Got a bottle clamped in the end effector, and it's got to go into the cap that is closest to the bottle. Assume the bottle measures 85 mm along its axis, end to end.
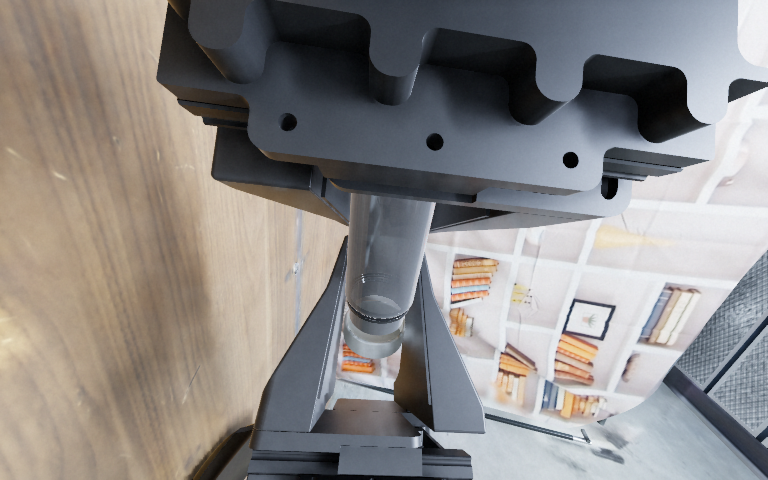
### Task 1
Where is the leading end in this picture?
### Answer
(376, 313)
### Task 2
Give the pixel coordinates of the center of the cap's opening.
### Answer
(375, 319)
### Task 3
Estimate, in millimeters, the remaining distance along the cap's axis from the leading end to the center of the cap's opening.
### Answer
6 mm
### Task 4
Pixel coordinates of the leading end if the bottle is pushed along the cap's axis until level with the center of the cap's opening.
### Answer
(375, 321)
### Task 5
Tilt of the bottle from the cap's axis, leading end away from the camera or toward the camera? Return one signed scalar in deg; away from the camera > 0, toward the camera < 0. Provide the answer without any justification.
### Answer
3
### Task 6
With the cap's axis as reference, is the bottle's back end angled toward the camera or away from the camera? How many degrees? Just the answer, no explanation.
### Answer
3° toward
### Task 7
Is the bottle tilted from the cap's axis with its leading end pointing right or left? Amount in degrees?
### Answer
0°
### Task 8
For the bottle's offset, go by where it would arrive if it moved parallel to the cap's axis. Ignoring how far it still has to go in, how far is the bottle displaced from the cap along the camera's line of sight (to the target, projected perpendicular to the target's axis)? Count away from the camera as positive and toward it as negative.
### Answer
-2 mm
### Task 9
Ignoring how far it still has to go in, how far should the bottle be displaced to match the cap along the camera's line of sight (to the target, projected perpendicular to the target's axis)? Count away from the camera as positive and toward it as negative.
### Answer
+2 mm
